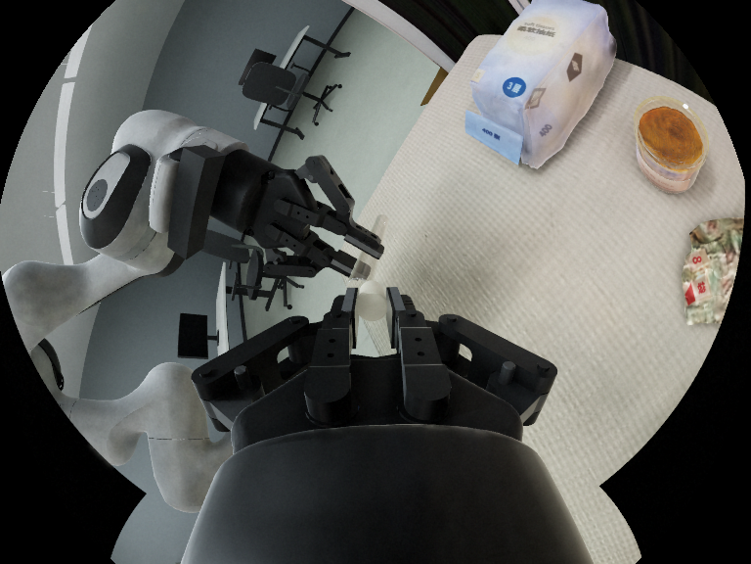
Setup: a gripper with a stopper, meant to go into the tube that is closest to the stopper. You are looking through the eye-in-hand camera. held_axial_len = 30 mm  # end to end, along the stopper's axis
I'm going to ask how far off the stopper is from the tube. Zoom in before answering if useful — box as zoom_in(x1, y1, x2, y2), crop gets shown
zoom_in(320, 250, 420, 350)
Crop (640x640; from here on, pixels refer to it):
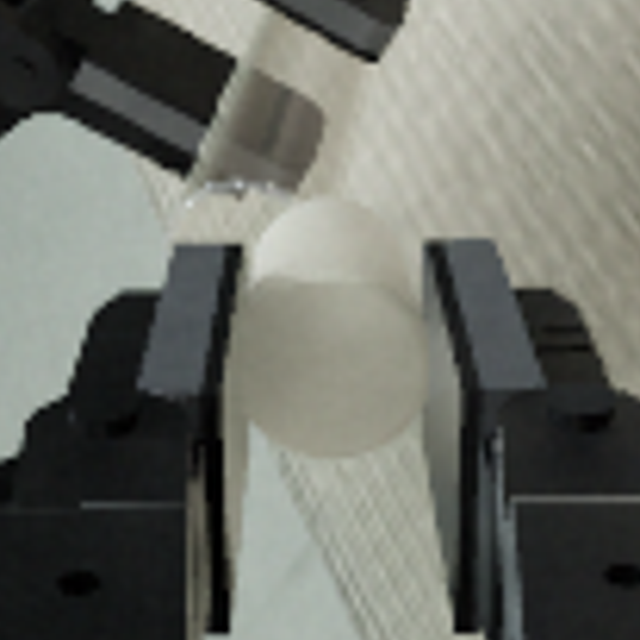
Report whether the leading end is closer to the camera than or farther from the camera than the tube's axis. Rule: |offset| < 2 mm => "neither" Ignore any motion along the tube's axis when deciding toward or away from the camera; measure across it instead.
Closer
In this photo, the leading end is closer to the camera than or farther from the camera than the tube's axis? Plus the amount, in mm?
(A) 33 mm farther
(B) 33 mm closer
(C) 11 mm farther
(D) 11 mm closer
D
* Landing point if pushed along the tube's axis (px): (343,204)
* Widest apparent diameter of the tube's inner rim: 145 px
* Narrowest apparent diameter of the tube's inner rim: 123 px
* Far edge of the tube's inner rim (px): (227,315)
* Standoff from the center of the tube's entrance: 14 mm
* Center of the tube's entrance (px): (244,257)
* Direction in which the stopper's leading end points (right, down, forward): [-0.03, -0.30, 0.95]
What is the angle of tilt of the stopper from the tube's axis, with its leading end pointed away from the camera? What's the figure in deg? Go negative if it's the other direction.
+14
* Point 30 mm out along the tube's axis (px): (195,401)
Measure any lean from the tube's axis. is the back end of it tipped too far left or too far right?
right
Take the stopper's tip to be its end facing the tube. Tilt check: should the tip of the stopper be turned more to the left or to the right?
right
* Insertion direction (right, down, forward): [0.12, -0.48, 0.87]
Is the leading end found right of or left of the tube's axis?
Right
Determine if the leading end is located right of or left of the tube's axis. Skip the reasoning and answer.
Right
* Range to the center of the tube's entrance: 20.4 cm
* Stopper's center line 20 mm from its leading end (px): (330,332)
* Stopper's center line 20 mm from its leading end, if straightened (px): (302,367)
